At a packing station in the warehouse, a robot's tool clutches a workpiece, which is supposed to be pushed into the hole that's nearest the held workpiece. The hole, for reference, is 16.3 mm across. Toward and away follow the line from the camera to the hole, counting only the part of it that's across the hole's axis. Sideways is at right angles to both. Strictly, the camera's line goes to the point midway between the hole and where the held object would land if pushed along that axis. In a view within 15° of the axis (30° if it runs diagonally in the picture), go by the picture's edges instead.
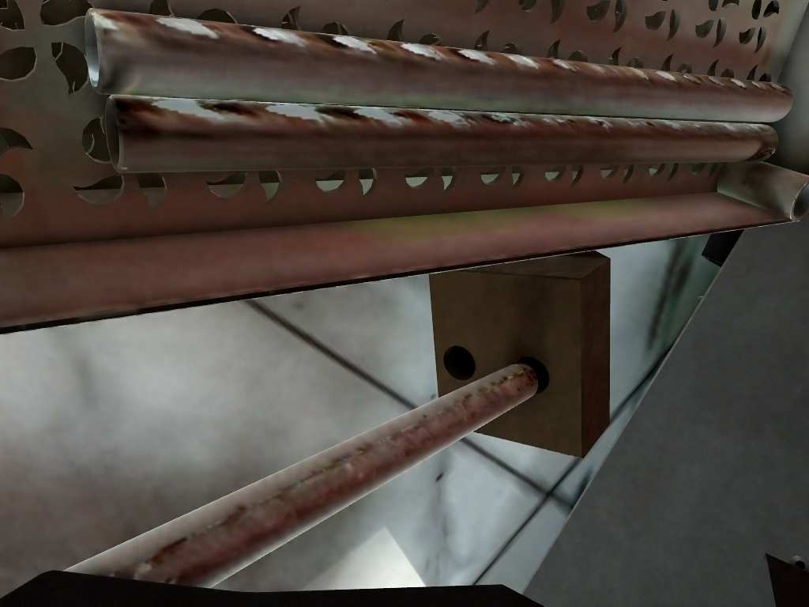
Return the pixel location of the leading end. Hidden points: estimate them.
(521, 380)
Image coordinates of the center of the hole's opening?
(530, 375)
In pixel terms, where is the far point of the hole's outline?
(518, 386)
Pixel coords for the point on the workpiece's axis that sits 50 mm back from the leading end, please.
(461, 412)
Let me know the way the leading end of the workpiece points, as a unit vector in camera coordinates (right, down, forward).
[0.56, -0.12, 0.82]
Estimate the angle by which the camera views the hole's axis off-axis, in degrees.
34°
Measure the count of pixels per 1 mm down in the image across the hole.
2.5
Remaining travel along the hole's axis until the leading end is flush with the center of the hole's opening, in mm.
2.6 mm
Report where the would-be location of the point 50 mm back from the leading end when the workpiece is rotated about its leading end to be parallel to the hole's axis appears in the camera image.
(458, 434)
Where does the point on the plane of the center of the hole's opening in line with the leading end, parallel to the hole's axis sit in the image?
(524, 378)
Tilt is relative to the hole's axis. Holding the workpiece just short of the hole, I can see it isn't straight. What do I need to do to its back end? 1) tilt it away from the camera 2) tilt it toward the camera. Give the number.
1
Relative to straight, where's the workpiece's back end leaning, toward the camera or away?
It's leaning toward the camera.
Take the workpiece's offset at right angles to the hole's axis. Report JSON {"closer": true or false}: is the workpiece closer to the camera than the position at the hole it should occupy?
{"closer": false}
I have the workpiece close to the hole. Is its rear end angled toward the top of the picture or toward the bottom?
Top
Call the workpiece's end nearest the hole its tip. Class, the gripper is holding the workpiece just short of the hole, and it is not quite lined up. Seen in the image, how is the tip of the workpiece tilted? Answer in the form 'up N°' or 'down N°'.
down 6°
